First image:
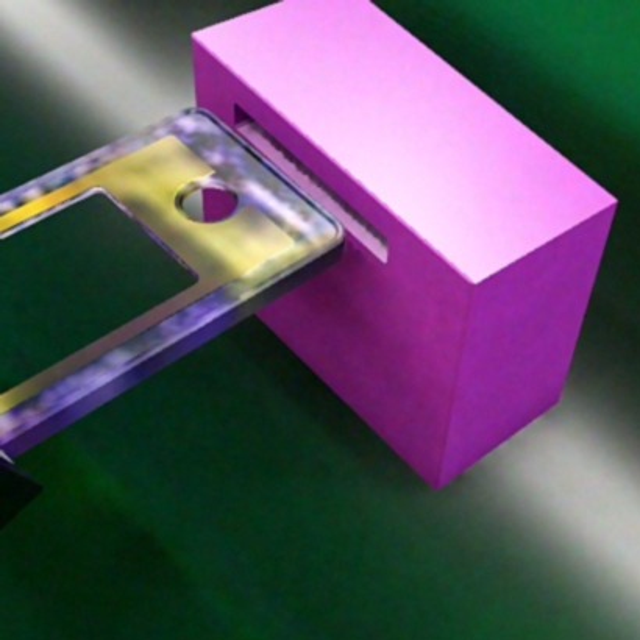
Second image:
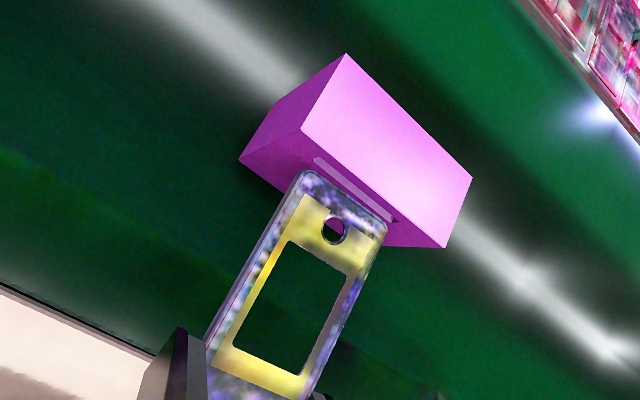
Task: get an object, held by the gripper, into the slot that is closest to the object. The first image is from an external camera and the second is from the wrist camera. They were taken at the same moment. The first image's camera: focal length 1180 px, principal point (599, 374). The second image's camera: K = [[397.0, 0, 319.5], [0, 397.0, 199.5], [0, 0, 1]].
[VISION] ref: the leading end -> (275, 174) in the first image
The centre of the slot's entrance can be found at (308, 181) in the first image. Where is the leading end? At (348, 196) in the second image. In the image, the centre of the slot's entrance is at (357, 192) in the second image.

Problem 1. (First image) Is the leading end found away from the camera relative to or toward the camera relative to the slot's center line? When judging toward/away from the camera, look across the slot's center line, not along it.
Away
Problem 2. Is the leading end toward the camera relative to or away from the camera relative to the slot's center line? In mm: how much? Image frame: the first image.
Away, 1 mm
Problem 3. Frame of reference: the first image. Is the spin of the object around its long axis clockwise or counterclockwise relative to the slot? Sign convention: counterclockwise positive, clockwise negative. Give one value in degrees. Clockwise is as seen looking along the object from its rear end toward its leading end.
0
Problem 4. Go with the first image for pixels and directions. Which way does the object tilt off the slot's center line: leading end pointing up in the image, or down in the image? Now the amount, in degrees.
Up, 3 degrees
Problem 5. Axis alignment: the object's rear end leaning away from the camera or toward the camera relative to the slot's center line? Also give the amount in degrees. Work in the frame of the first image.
Away, 1 degree
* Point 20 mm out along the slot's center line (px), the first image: (231, 217)
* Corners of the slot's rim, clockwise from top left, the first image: (233, 101), (388, 240), (386, 265), (234, 127)
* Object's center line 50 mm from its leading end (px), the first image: (67, 286)
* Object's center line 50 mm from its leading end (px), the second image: (296, 298)
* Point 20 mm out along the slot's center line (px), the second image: (338, 228)
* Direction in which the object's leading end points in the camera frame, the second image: [0.45, -0.85, 0.28]
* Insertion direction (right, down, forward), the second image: [0.45, -0.83, 0.34]
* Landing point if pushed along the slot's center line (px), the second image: (353, 186)
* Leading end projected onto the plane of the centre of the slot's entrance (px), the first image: (296, 165)
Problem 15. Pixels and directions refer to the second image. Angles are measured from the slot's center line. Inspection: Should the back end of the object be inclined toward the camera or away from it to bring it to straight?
The back end should be inclined 4° toward the camera.
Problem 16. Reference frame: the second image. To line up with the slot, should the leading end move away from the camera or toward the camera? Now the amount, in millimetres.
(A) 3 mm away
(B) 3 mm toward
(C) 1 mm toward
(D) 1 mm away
A
